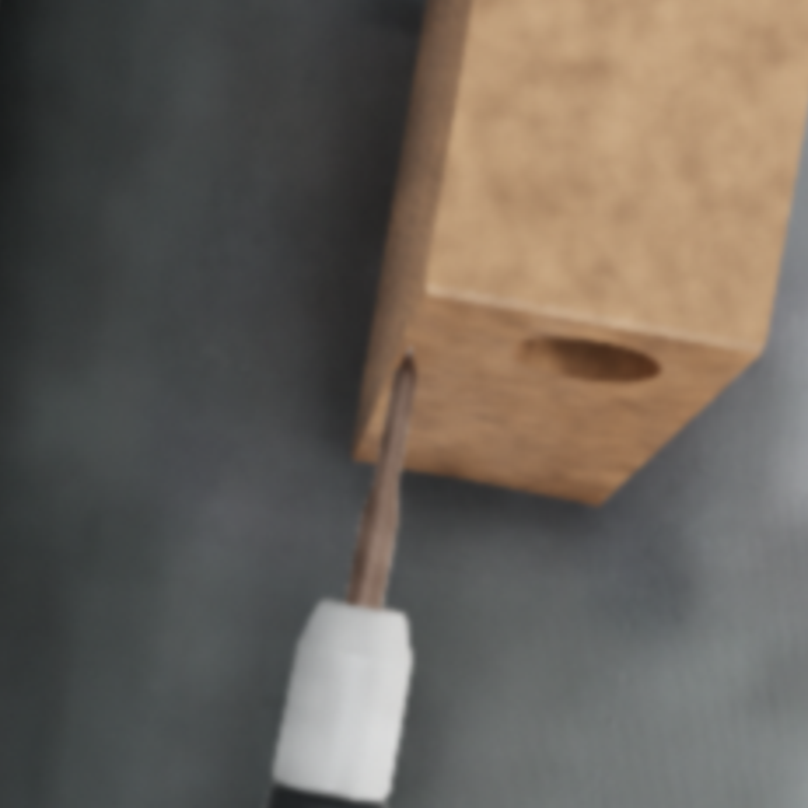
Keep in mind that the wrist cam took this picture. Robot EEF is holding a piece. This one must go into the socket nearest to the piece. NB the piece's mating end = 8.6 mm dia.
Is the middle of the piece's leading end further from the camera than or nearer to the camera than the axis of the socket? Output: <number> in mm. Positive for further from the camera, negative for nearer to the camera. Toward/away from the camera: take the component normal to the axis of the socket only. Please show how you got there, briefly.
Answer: Leading end at (411, 344), socket at (585, 360)
Gap along the axis ≈ 0.1 mm
Pushed straight in, it lands at (411, 342)
Its miss has a component of 8.6 px further from the camera
Scale that way ≈ 4.06 px/mm
Offset = 8.6 / 4.06 = 2.1 mm
Answer: 2.1

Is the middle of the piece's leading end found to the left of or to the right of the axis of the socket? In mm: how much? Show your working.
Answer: Leading end at (411, 344), socket at (585, 360)
Gap along the axis ≈ 0.1 mm
Pushed straight in, it lands at (411, 342)
Its miss has a component of 174.2 px to the left
Scale that way ≈ 15.43 px/mm
Offset = 174.2 / 15.43 = 11.3 mm
Answer: 11.3 mm left

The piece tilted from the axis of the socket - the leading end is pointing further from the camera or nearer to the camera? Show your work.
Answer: If it were straight, the piece would be seen about 76° from end-on
It's seen about 86° from end-on
Its back end leans 86 - 76 = 10° further from the camera, so its leading end points nearer to the camera
Answer: Nearer

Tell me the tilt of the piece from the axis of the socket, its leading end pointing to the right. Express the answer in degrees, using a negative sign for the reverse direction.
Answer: 1

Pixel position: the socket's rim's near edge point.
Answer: (591, 340)

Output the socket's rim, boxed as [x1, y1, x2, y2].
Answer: [510, 337, 661, 382]

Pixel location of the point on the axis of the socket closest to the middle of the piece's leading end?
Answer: (585, 362)

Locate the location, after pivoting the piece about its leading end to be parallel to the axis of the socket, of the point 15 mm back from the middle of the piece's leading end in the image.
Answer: (372, 574)
